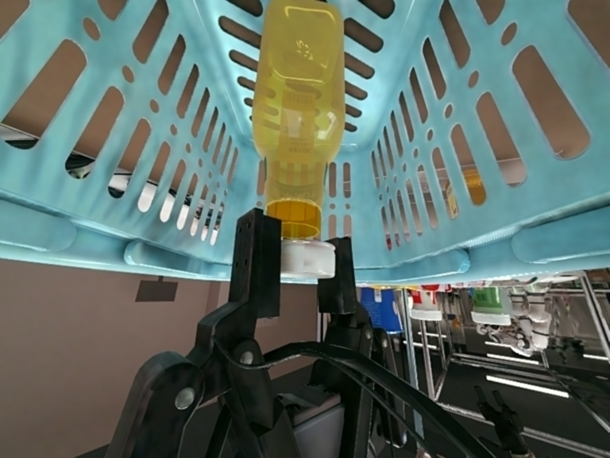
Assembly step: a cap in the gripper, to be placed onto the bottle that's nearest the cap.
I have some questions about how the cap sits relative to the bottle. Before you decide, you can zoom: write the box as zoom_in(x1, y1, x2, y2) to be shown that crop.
zoom_in(260, 180, 380, 300)
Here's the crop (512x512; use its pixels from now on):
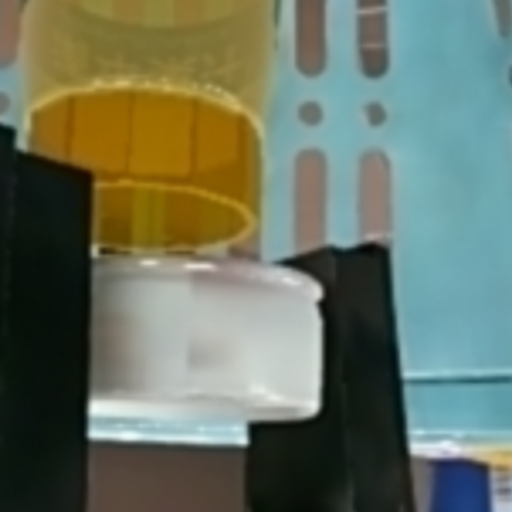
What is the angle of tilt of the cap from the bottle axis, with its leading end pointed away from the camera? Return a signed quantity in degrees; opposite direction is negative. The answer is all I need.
-0.6
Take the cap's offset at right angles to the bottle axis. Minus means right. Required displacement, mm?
6 mm
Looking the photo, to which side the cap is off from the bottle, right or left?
Right
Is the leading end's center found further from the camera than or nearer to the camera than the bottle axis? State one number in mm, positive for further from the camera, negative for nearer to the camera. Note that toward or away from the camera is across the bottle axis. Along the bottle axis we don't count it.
+3
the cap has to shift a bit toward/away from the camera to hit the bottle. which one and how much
toward, 3 mm
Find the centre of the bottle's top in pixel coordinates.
[139, 221]
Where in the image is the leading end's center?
[178, 286]
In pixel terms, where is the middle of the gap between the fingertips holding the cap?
[178, 201]
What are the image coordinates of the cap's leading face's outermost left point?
[37, 280]
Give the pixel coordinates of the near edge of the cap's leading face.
[184, 252]
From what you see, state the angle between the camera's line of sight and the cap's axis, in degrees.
78.3 degrees
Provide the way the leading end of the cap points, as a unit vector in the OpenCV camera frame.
[0.03, -0.96, 0.29]
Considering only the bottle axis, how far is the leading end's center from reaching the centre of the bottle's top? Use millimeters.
8 mm
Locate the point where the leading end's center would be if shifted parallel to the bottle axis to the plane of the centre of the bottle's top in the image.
[181, 228]
